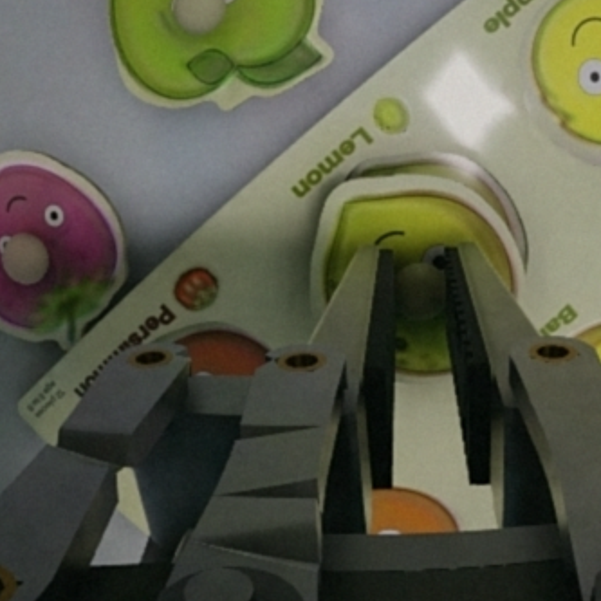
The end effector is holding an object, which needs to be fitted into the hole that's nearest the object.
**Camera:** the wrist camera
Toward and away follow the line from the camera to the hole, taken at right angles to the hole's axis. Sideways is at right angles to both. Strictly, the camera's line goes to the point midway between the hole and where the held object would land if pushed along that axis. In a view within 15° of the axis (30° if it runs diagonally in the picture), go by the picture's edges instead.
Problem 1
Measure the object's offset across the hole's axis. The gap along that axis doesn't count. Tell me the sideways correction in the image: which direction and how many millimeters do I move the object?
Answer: Right, 5.6 mm
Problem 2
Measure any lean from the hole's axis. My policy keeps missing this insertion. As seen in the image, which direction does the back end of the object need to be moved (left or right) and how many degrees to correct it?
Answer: Right, 6 degrees
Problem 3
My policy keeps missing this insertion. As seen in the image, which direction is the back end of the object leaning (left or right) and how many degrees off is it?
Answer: Left, 6 degrees
